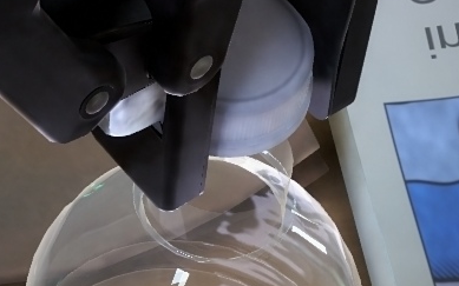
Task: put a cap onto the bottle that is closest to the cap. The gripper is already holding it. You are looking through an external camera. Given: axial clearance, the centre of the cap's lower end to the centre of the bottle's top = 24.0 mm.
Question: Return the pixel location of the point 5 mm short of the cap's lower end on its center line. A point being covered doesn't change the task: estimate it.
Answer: [225, 66]
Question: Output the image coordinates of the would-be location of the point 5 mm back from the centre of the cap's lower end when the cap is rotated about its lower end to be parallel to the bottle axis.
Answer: [226, 64]
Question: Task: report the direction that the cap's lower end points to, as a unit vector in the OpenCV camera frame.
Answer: [-0.09, 0.54, 0.84]
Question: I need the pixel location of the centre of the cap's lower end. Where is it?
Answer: [222, 85]
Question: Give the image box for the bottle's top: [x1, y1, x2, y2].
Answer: [133, 128, 296, 258]
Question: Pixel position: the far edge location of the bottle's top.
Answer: [226, 129]
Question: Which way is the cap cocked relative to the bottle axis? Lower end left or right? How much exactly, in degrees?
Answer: Right, 0.6 degrees
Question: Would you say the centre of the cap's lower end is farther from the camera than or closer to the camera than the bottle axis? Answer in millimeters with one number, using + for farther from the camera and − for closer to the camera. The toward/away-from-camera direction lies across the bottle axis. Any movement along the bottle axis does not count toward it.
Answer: 2.8
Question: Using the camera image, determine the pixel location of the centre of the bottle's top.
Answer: [215, 192]
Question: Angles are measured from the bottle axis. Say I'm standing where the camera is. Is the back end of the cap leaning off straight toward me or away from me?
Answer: Toward
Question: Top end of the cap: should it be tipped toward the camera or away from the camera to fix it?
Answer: away
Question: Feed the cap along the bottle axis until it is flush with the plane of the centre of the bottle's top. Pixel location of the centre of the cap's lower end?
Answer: [206, 177]
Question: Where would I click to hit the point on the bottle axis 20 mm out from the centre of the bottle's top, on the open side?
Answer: [228, 116]
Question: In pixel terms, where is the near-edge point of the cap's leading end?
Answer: [210, 157]
